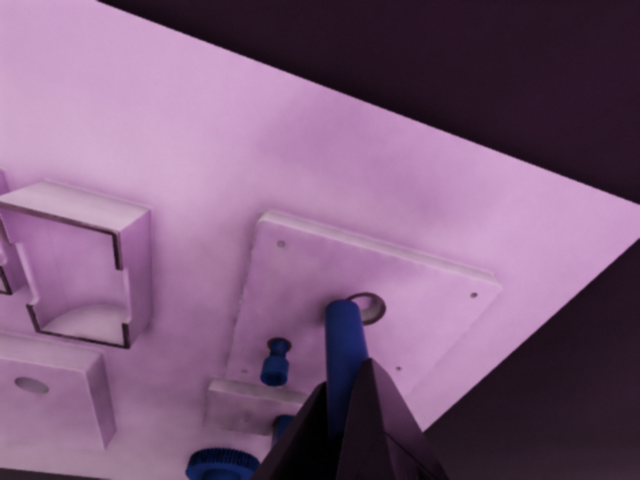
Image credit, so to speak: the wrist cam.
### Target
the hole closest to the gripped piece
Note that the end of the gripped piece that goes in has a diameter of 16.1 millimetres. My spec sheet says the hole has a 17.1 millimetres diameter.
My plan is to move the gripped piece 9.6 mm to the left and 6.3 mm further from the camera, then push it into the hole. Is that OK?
Not yet. That move goes the wrong way. Shift the gripped piece 9.6 mm to the right and 6.3 mm further from the camera. Then guide it straight in.
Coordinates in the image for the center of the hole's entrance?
[362, 309]
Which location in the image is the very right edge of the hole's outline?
[380, 307]
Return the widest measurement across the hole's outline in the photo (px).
36 px
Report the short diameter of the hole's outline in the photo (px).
26 px
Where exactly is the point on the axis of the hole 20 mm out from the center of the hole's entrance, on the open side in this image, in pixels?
[369, 346]
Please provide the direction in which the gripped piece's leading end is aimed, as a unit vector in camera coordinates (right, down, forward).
[-0.01, -0.51, 0.86]
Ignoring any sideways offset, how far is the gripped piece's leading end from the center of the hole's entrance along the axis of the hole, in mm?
5.5 mm
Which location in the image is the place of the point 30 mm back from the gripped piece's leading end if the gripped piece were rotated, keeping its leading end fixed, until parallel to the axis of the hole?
[348, 376]
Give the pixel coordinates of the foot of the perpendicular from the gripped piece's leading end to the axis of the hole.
[364, 318]
